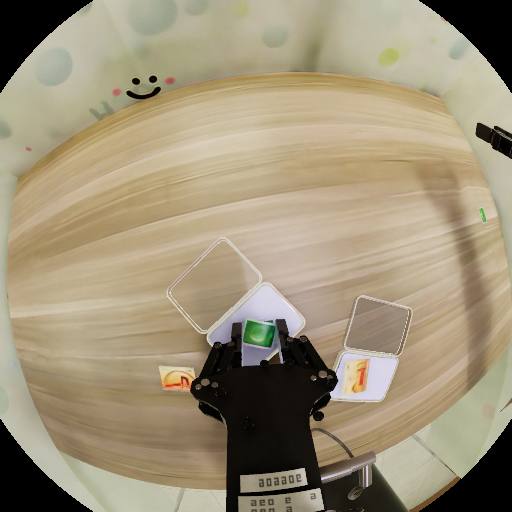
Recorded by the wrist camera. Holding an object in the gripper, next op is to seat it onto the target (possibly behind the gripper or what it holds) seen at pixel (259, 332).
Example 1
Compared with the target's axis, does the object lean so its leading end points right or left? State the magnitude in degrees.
Unclear from this view: probably between 11° left and 21° right. I'd look again from closer, or from another side.

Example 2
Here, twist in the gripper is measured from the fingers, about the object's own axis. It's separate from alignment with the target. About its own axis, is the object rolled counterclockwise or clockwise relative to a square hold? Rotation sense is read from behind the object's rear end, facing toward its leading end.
Clockwise

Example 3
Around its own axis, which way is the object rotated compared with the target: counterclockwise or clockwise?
Clockwise

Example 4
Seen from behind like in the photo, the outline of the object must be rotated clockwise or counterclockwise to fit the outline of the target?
counterclockwise

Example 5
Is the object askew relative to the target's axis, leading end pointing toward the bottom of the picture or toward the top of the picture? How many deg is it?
Can't tell exactly from this view: somewhere between 20° up and 12° down. A closer look or another angle would help.
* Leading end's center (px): (259, 334)
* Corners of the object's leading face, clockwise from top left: (245, 317), (278, 324), (272, 350), (239, 343)
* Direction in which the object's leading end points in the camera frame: [-0.01, 0.16, 0.99]

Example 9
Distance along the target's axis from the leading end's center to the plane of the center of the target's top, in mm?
Can't tell exactly from nearly end-on: about 0 to 13 mm. A look from the side would help.
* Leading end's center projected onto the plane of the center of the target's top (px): (259, 332)
